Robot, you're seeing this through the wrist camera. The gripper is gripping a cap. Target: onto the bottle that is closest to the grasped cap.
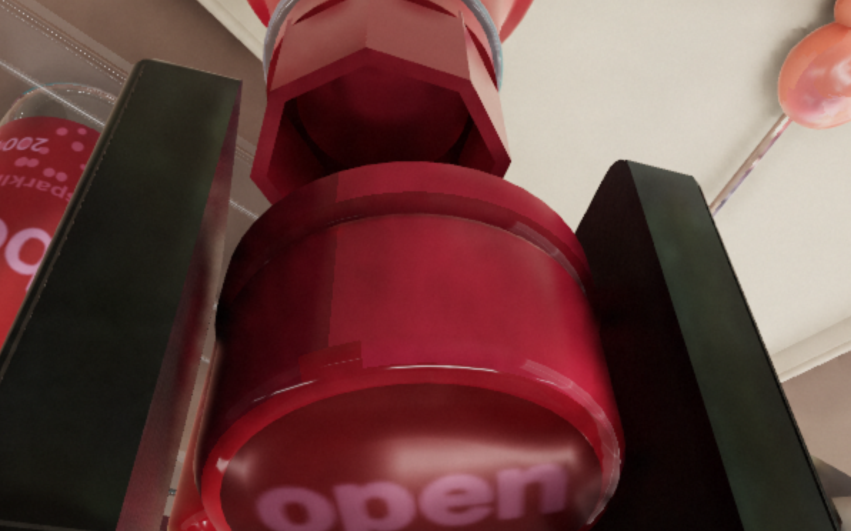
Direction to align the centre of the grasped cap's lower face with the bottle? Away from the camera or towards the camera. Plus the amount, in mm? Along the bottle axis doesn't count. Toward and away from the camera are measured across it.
3 mm towards
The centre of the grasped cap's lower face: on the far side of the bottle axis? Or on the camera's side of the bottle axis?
Far side
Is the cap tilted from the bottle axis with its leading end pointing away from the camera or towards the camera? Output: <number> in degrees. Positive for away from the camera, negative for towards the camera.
-1
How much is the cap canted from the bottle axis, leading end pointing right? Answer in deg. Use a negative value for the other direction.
0
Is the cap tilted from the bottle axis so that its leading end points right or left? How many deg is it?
0°
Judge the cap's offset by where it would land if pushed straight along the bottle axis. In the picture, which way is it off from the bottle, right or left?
right
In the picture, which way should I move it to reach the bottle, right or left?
left
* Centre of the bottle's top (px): x=381, y=168
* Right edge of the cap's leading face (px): x=589, y=311
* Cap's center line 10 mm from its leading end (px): x=414, y=411
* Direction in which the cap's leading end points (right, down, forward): [-0.09, -0.68, 0.73]
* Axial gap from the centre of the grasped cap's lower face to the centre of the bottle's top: 16 mm
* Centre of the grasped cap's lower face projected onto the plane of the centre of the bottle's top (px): x=410, y=193
